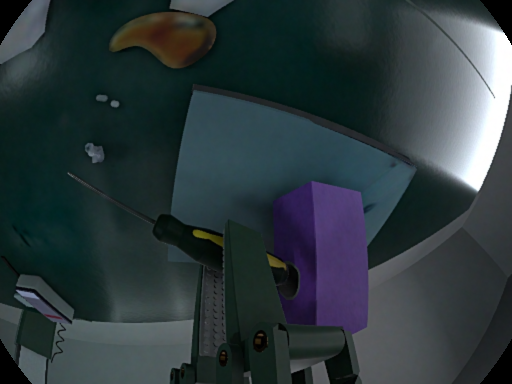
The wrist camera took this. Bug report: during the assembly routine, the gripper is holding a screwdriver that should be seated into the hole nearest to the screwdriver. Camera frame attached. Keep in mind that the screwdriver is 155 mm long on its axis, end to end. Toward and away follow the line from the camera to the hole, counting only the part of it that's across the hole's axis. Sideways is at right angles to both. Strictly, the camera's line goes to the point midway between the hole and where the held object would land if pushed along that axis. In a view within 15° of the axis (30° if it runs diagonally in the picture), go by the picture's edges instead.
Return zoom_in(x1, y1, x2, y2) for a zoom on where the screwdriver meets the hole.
zoom_in(150, 214, 320, 384)
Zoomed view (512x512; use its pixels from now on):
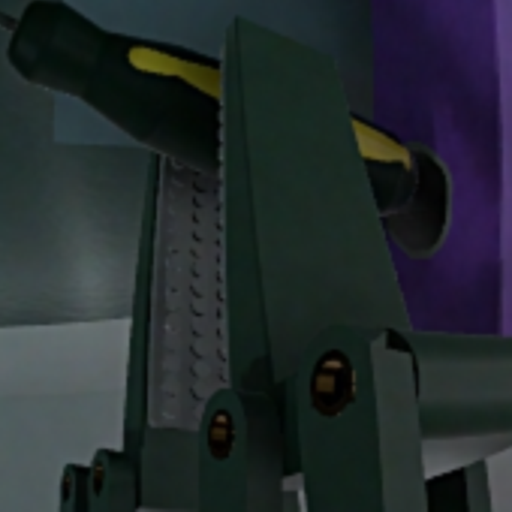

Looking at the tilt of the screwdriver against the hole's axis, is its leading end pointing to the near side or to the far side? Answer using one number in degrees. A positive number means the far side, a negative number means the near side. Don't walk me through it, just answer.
8

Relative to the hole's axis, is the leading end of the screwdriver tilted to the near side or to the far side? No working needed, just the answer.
far side

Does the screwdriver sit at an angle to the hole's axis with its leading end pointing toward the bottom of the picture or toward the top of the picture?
down

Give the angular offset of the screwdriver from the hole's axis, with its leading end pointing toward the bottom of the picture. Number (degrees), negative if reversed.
18

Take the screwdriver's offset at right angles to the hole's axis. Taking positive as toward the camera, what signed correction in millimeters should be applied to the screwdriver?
-6.6 mm

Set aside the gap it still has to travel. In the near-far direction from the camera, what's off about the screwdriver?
It's too near the camera.

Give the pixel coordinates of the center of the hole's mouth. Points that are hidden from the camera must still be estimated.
(415, 200)

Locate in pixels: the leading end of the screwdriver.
(402, 185)

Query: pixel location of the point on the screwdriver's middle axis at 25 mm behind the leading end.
(316, 155)

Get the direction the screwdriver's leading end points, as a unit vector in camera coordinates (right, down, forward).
[0.81, 0.46, 0.36]

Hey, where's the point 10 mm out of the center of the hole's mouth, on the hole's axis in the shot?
(381, 204)

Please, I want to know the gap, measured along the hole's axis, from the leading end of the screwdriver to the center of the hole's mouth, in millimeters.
7.6

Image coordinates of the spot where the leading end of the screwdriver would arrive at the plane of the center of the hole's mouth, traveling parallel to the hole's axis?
(428, 182)
